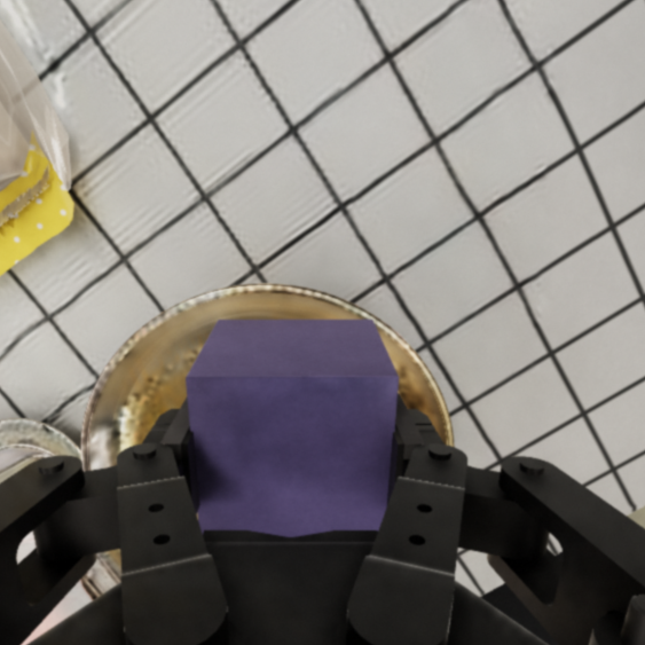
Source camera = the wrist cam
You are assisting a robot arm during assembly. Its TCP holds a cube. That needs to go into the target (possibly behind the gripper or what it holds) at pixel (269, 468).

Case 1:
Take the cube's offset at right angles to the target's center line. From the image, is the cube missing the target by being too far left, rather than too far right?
No
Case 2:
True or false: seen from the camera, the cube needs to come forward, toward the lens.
False
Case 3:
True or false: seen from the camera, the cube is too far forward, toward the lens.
True
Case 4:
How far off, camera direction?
35.5 mm too close to the camera.
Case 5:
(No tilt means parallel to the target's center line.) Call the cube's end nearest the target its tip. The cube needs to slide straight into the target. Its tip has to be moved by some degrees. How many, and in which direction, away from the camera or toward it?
4 degrees, away from the camera.
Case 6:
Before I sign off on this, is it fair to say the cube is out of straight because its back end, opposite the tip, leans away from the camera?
Yes
